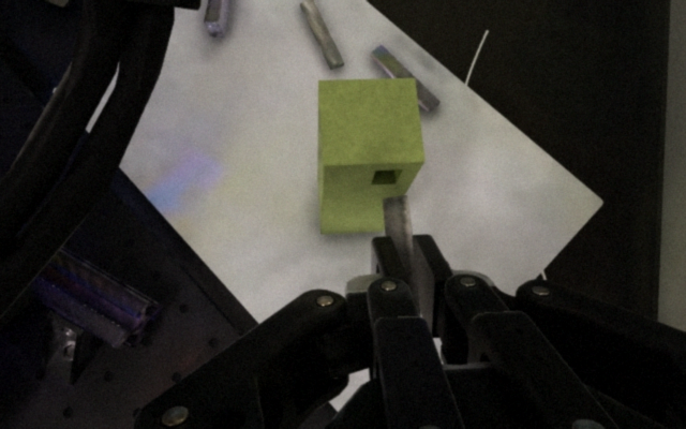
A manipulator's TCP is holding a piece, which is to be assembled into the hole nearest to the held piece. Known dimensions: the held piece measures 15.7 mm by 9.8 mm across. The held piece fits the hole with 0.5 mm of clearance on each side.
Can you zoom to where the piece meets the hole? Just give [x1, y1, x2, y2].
[320, 140, 460, 280]
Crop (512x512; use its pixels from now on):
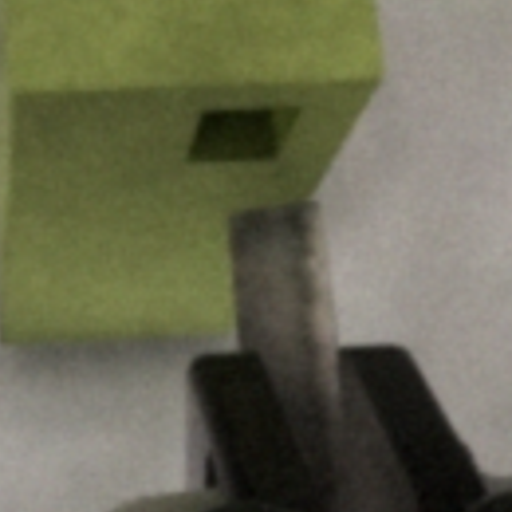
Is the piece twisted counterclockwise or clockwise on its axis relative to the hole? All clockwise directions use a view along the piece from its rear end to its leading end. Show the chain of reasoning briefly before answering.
Across its leading end, its midline runs from [234, 234] to [323, 223]
Matched to the hole, that would run from [234, 230] to [322, 227]
So it's rolled about 15° counterclockwise
So: Counterclockwise
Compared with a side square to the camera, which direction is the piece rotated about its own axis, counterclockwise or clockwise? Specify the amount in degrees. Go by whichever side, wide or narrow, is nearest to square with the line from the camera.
Counterclockwise, 3°
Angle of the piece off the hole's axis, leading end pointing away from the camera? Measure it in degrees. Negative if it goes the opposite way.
5
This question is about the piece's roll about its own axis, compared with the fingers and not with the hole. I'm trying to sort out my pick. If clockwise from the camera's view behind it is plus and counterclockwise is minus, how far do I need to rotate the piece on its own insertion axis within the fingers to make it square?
13°
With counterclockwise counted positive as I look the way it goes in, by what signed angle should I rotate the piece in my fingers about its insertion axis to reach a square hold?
-13°
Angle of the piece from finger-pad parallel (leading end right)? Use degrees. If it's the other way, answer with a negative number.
0
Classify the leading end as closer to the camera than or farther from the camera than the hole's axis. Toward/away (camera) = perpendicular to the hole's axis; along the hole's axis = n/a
Farther
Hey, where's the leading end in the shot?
[278, 228]
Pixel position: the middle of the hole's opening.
[241, 136]
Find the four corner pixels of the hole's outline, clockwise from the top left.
[203, 110], [304, 106], [277, 160], [184, 163]
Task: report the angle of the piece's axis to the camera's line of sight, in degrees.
68°
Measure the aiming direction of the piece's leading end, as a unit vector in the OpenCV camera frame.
[-0.05, -0.93, 0.35]
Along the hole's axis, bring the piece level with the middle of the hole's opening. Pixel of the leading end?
[270, 143]
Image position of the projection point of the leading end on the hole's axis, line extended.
[250, 223]
